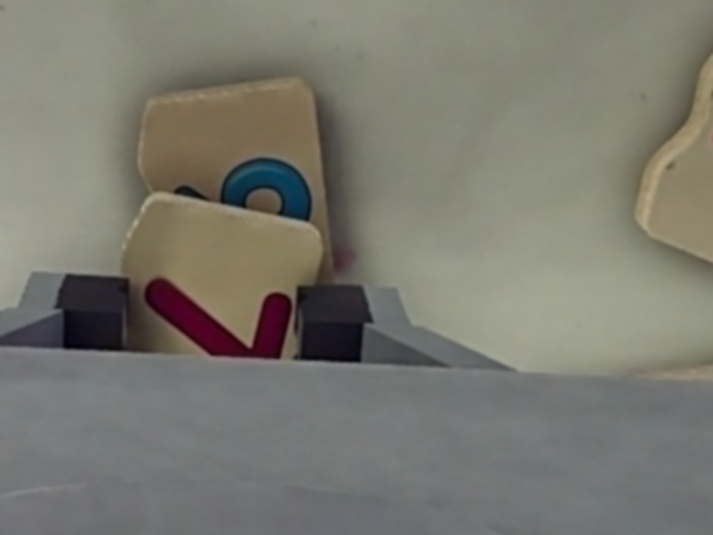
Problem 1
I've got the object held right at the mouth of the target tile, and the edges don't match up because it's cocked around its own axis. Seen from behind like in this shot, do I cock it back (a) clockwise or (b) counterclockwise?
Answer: b
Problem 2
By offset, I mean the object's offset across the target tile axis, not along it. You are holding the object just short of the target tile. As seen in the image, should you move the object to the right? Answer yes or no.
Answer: Yes
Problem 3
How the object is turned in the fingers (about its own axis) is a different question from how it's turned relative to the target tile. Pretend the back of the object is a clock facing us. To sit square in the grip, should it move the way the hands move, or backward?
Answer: It should move backward, 10°.
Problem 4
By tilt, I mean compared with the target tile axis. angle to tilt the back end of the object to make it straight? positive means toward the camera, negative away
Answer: -6°
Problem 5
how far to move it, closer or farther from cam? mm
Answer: closer, 13.4 mm
